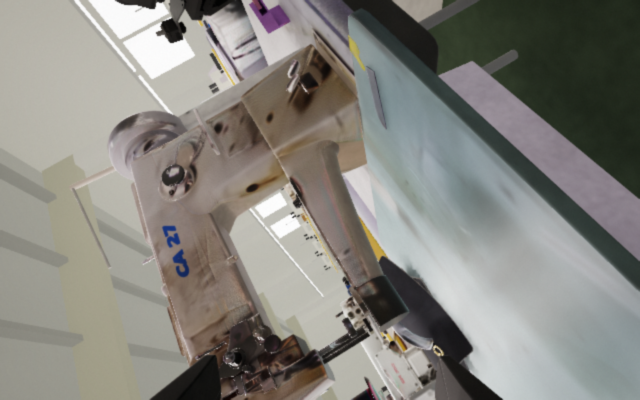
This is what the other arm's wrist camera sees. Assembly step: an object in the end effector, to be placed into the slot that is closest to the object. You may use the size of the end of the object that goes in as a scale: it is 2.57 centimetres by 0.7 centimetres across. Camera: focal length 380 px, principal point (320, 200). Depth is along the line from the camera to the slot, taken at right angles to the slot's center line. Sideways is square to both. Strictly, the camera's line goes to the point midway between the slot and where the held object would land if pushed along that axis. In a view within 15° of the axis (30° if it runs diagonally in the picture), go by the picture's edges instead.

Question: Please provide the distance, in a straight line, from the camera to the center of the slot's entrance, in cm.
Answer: 73.8 cm
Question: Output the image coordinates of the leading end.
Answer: (258, 6)
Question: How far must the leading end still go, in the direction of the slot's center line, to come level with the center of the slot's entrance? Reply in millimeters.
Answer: 3.8 mm
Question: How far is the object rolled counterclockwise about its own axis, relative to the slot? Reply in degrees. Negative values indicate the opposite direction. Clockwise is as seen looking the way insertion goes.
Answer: -2
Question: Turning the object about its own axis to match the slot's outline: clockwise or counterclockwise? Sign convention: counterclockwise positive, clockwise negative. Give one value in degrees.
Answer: +2
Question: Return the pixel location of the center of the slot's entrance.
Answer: (260, 7)
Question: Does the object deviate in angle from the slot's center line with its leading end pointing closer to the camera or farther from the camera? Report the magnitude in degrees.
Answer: 0°
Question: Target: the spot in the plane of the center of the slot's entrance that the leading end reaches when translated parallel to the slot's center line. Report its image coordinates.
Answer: (259, 7)
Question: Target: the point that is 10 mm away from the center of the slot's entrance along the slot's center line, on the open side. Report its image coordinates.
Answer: (258, 3)
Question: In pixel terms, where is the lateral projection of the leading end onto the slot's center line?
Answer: (259, 5)
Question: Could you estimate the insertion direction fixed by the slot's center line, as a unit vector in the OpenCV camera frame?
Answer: [0.28, 0.19, 0.94]
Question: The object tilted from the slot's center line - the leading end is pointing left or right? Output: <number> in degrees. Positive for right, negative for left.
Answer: 0
